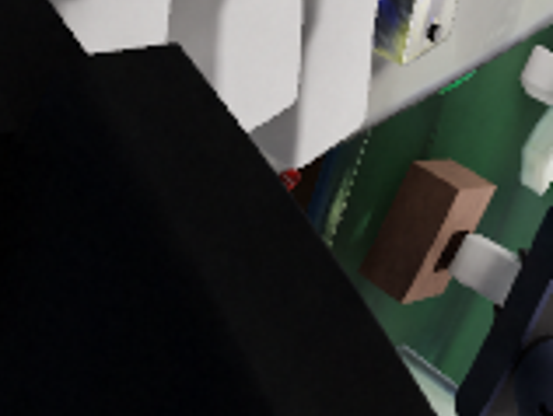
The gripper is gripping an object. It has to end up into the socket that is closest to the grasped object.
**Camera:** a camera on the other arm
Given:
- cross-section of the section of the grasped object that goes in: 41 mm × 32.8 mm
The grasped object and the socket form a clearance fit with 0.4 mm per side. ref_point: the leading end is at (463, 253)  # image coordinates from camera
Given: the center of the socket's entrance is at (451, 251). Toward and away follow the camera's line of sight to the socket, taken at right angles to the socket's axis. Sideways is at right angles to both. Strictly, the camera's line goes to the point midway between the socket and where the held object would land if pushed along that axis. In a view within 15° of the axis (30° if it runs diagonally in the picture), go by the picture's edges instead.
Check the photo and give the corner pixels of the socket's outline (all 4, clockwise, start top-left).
(451, 232), (471, 229), (451, 268), (430, 273)
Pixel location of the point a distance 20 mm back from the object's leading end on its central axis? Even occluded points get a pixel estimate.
(482, 264)
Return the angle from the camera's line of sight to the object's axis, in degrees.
73.5
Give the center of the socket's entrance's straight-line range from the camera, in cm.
94.3 cm
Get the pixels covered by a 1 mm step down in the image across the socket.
1.4
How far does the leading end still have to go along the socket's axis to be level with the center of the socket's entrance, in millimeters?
Unclear from this far: about 0 to 82 mm. A closer look would settle it.
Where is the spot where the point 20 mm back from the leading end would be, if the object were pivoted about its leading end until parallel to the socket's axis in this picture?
(481, 266)
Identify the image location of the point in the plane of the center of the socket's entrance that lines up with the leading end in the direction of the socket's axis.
(454, 248)
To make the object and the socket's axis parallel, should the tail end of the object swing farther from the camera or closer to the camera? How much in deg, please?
1.8 degrees closer
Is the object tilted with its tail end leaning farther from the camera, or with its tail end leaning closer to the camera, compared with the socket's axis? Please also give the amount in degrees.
1.8 degrees farther
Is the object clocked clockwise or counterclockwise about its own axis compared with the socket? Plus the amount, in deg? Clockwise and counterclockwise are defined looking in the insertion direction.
Hard to tell from this view: probably between 12.0 degrees clockwise and 17.0 degrees counterclockwise. A closer look or another angle would help.
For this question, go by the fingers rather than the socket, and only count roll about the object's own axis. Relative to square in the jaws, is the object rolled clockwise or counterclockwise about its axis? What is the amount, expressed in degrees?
Hard to tell from this view: probably between 29.0 degrees clockwise and 0.0 degrees. A closer look or another angle would help.
